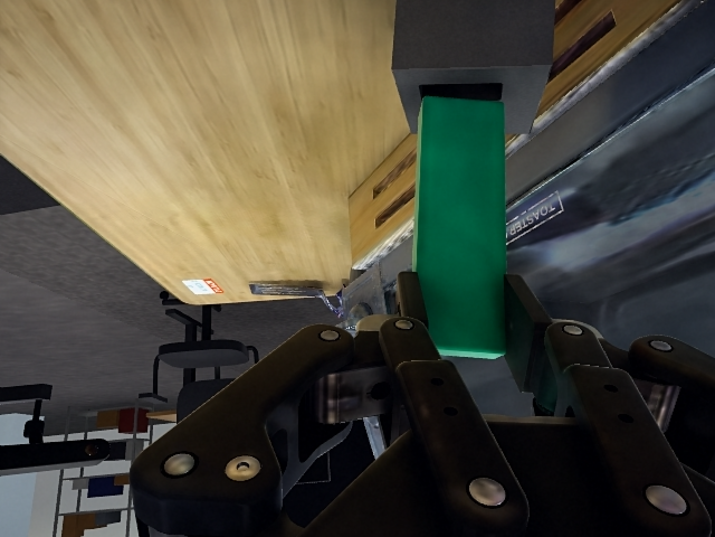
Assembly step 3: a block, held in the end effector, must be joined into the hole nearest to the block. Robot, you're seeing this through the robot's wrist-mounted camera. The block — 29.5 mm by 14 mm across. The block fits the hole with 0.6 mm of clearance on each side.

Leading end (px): (460, 108)
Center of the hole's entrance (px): (460, 92)
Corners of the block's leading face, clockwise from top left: (423, 94), (505, 100), (494, 122), (417, 116)
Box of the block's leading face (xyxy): [417, 94, 505, 122]
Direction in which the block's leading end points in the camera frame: [0.07, -0.96, 0.29]
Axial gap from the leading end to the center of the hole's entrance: 7.8 mm
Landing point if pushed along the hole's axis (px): (461, 88)
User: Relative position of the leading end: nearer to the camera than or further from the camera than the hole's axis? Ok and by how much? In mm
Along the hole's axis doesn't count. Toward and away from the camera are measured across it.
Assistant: Nearer, 3.8 mm
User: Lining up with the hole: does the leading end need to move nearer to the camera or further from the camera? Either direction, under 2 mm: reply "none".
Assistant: Further
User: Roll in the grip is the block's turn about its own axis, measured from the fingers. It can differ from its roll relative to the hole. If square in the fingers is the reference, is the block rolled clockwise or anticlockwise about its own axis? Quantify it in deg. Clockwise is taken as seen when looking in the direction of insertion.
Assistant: Clockwise, 2°
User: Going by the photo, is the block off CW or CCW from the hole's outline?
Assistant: It's off 13° CW.
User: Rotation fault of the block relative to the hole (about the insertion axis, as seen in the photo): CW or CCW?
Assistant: CW
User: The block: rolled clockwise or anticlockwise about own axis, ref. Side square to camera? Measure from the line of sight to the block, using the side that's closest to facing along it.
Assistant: Clockwise
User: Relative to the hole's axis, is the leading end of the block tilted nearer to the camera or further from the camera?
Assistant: Further
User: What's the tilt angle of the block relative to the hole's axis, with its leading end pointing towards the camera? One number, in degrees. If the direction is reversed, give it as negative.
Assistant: -11
